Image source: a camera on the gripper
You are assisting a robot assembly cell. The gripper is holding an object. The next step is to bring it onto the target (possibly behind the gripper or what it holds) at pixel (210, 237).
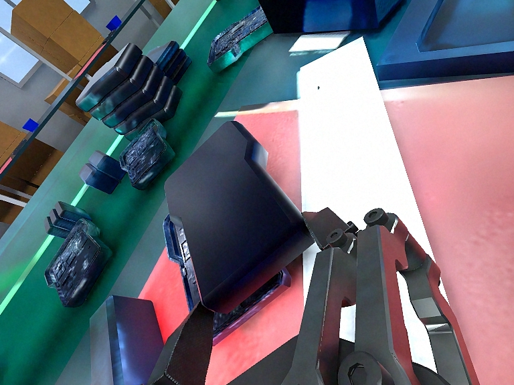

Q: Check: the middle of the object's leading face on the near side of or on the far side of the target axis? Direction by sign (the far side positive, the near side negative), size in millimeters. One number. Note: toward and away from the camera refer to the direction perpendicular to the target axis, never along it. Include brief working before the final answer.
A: Leading end at (232, 205), target at (210, 237)
Gap along the axis ≈ 12.7 mm
Pushed straight on, it lands at (241, 211)
Its miss has a component of 13.8 px to the near side
Scale that way ≈ 0.79 px/mm
Offset = 13.8 / 0.79 = 17.5 mm
=> -17.5
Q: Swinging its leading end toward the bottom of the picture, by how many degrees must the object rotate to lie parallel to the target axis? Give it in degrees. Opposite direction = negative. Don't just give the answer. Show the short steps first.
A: Leading end at (232, 205)
20 mm back along its center line: (216, 194)
If it were straight, that would be at (216, 194)
The difference has a component of 0.2 px toward the top of the picture
At about 1.3 px/mm, that's 0.2 / 1.3 = 0.2 mm
Its tail end leans asin(0.2 / 20) = 1° that way, so its leading end points toward the bottom of the picture
=> -1
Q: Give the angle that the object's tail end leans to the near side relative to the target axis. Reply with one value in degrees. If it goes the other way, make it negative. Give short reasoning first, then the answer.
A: If it were straight, the object would be seen about 47° from end-on
It's seen about 48° from end-on
Its tail end leans 48 - 47 = 1° to the far side, so its leading end points to the near side
=> -1
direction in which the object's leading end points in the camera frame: [0.54, 0.46, 0.70]
